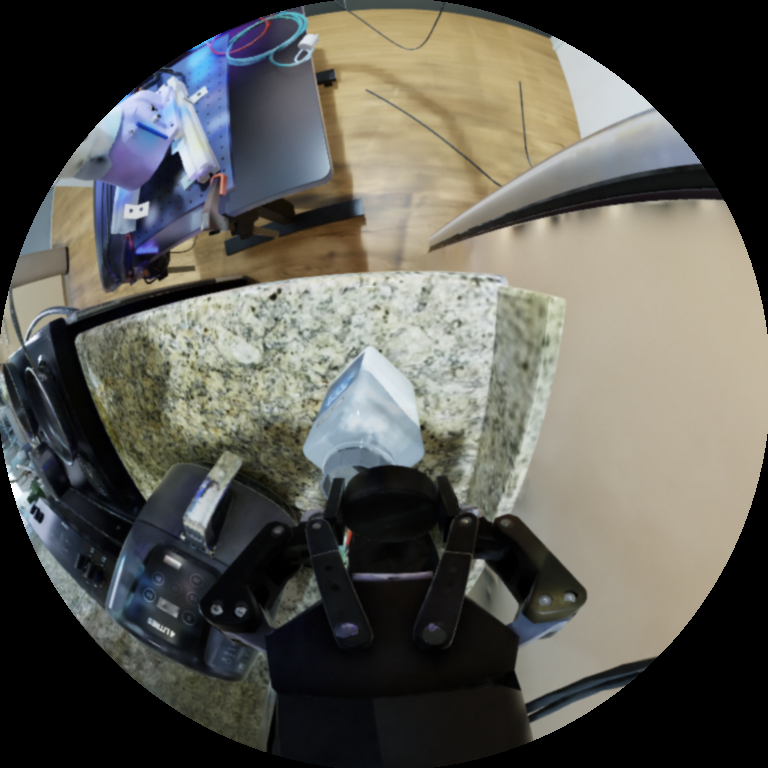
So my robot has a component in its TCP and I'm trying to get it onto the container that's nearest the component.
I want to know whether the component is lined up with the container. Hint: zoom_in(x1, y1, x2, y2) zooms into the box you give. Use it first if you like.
zoom_in(260, 380, 510, 630)
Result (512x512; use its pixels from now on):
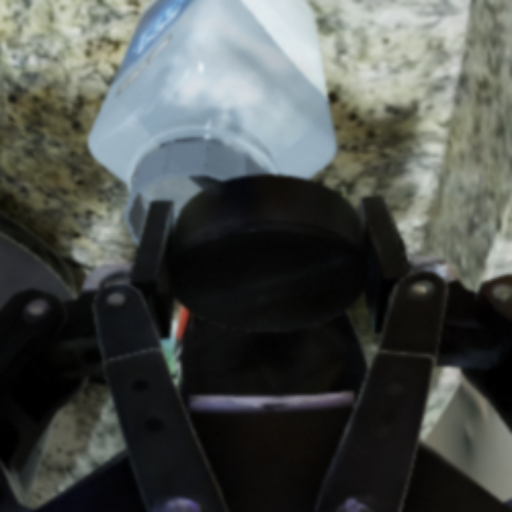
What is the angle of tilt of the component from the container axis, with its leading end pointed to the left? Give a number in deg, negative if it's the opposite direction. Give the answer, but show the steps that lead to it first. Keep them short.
Leading end at [268, 235]
10 mm back along its center line: [268, 263]
If it were straight, that would be at [268, 261]
The difference has a component of 0.6 px to the right
At about 3.55 px/mm, that's 0.6 / 3.55 = 0.2 mm
Its back end leans asin(0.2 / 10) = 1° that way, so its leading end points to the left
Answer: 1
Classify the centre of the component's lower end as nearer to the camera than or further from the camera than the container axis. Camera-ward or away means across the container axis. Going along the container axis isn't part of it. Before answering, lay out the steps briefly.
Leading end at [268, 235], container at [199, 227]
Gap along the axis ≈ 12.2 mm
Pushed straight on, it lands at [268, 207]
Its miss has a component of 24.4 px nearer to the camera
Scale that way ≈ 2.11 px/mm
Offset = 24.4 / 2.11 = 11.6 mm
Answer: Nearer
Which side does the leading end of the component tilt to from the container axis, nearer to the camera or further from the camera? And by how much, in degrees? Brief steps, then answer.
Leading end at [268, 235]
10 mm back along its center line: [268, 263]
If it were straight, that would be at [268, 261]
The difference has a component of 1.8 px further from the camera
At about 2.16 px/mm, that's 1.8 / 2.16 = 0.8 mm
Its back end leans asin(0.8 / 10) = 5° that way, so its leading end points nearer to the camera
Answer: Nearer, 5°
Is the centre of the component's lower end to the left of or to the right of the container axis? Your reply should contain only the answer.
Right
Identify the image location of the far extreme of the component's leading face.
[261, 283]
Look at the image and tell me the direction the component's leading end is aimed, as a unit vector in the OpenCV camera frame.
[0.00, -0.49, 0.87]
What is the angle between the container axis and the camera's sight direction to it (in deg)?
48°
